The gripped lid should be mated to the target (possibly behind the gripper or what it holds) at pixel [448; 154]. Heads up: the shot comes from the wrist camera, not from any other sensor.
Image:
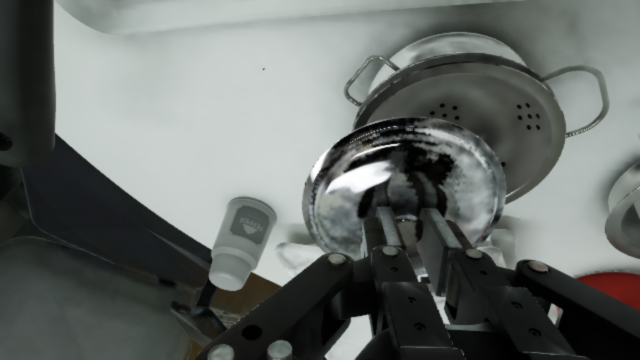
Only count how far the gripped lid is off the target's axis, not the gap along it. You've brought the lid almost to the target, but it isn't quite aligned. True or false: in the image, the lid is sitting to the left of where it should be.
True
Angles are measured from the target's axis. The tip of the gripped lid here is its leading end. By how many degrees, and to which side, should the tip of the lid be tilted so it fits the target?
9.7° to the right
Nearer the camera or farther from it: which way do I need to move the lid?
Nearer the camera.
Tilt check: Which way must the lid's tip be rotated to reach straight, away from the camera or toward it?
The tip must be rotated 11.5° toward the camera.
